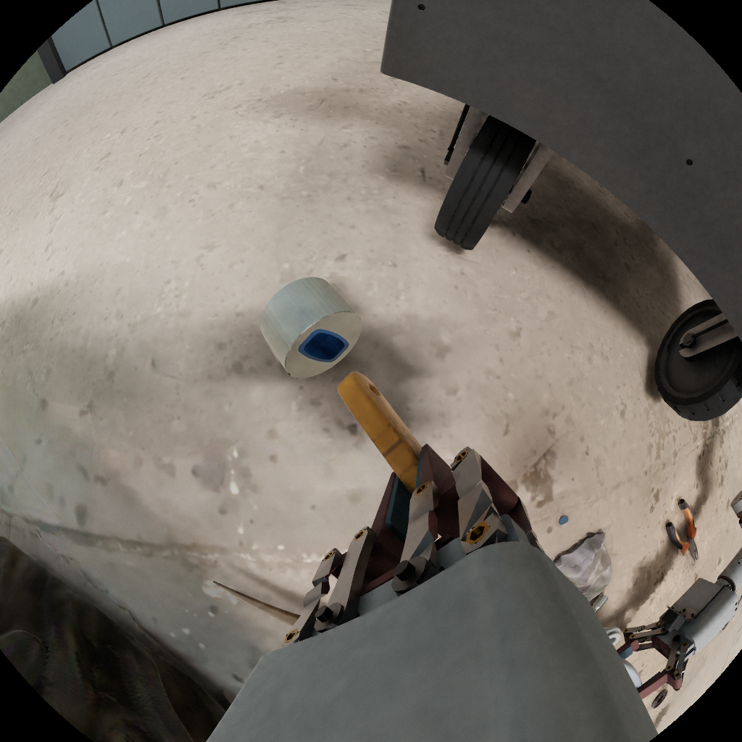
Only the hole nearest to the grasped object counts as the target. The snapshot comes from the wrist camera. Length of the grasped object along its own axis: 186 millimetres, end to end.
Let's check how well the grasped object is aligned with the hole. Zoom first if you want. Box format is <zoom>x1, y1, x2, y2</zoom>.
<zoom>250, 280, 470, 500</zoom>
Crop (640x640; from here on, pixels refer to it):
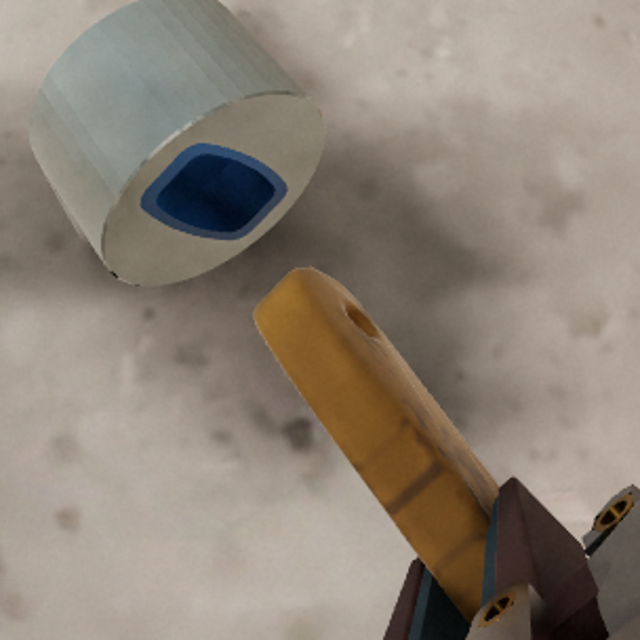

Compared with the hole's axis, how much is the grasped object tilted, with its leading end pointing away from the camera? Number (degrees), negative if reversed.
10

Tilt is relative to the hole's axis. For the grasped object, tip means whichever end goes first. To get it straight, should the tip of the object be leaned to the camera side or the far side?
Lean it 10° to the camera side.

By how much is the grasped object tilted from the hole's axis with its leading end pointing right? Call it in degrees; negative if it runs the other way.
2

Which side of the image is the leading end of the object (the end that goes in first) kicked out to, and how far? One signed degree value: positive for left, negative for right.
-2°

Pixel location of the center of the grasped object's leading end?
[295, 293]

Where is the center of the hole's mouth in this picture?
[219, 196]

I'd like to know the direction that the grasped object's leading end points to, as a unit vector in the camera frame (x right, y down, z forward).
[-0.52, -0.67, 0.53]

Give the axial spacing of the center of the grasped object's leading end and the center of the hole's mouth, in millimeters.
32.1

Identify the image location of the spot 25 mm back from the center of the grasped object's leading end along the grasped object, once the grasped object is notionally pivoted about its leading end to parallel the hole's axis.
[362, 377]
